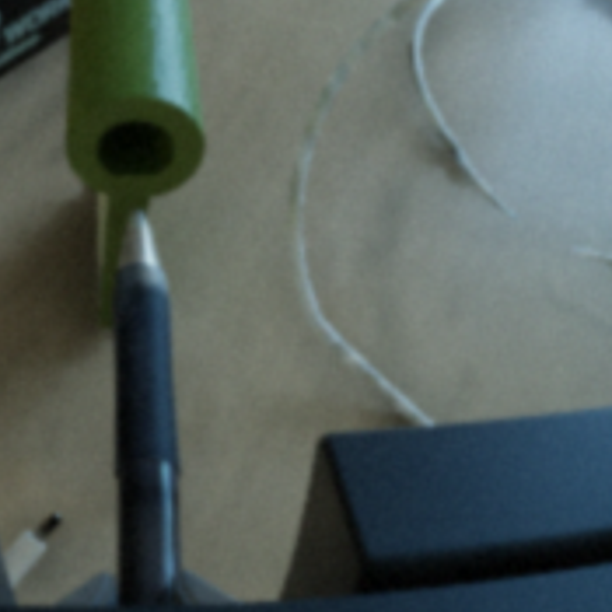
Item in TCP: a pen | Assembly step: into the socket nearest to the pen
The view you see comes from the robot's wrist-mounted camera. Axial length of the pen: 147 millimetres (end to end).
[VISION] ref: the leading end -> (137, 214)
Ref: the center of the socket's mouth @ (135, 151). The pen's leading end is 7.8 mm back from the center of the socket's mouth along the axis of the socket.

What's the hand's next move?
Move the pen 10 mm to the near side. Then push it straight in.
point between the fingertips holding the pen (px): (140, 593)
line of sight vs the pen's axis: 48°
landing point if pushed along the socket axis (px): (136, 186)
